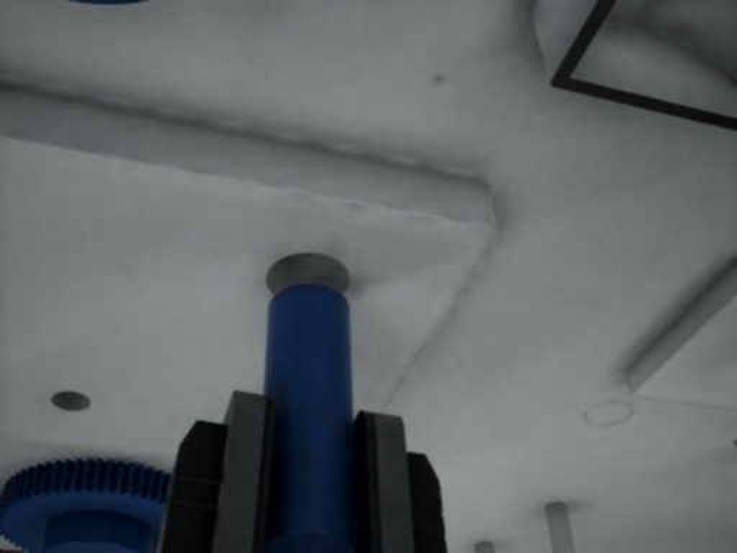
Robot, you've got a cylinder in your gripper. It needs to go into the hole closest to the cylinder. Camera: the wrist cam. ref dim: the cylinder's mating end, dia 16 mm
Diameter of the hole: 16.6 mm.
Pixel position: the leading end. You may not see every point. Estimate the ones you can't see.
(309, 309)
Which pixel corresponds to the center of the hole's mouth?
(308, 280)
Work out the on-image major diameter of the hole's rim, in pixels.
83
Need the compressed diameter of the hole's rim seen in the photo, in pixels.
52
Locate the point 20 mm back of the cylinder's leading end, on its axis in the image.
(307, 394)
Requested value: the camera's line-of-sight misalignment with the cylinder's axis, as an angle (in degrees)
49
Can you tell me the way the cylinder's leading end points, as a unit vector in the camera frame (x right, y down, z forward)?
[-0.04, -0.73, 0.68]
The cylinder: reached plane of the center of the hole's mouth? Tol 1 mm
no
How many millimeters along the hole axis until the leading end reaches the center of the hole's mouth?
9 mm
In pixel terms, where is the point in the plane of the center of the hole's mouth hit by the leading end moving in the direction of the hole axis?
(309, 275)
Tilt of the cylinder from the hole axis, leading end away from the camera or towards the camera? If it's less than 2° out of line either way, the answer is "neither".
away
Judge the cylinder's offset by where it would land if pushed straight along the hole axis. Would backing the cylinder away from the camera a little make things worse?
No
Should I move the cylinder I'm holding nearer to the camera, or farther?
I should move it farther.
